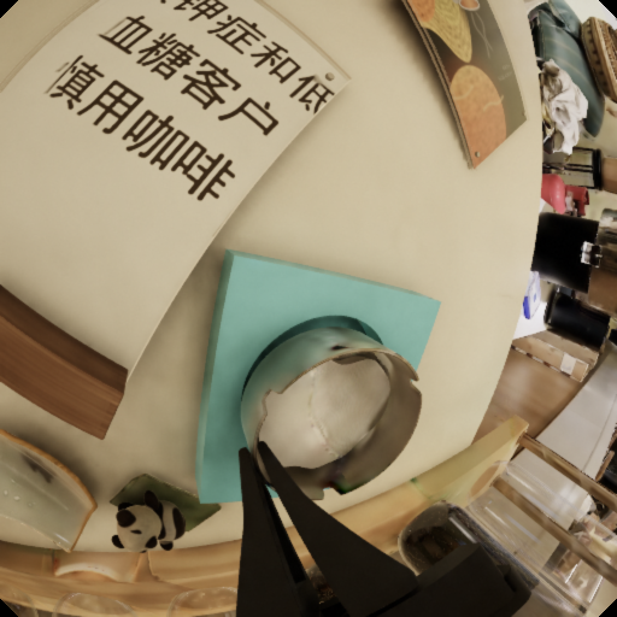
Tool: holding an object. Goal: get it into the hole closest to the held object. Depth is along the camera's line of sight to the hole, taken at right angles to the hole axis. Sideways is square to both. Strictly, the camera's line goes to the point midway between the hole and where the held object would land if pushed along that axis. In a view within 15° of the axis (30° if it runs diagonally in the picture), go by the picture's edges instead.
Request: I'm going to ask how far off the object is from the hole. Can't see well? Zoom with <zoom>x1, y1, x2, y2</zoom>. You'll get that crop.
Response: <zoom>210, 270, 470, 530</zoom>
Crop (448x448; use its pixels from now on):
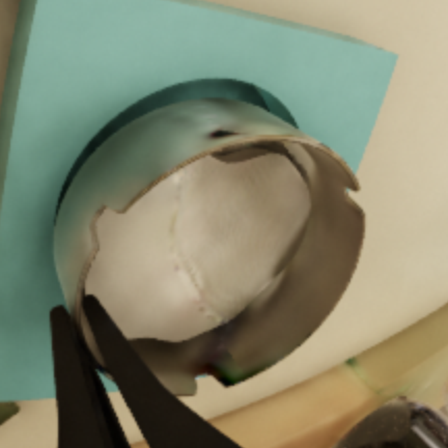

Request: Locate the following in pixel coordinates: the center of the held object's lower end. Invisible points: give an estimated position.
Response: [190, 227]

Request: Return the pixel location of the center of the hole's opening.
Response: [192, 209]

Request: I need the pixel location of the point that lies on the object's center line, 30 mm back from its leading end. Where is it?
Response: [238, 286]

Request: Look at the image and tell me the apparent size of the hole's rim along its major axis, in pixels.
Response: 274 px

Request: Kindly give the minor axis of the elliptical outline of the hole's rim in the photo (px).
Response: 203 px

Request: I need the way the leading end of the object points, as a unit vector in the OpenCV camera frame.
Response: [-0.36, -0.23, 0.90]

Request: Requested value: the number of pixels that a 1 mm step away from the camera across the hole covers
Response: 2.4

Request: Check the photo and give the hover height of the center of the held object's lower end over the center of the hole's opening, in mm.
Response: 5.0 mm

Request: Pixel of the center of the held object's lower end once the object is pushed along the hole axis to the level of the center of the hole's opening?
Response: [183, 218]

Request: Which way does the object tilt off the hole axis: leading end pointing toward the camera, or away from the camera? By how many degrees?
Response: away, 5°

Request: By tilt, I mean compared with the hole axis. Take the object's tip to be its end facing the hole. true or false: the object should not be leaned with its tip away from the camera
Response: true

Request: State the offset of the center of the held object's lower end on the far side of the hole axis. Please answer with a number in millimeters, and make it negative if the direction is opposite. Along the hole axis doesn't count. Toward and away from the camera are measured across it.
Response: 0.6

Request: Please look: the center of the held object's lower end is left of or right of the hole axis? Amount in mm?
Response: left, 3.8 mm

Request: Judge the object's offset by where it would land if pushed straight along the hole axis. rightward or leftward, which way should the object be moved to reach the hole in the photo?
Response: rightward
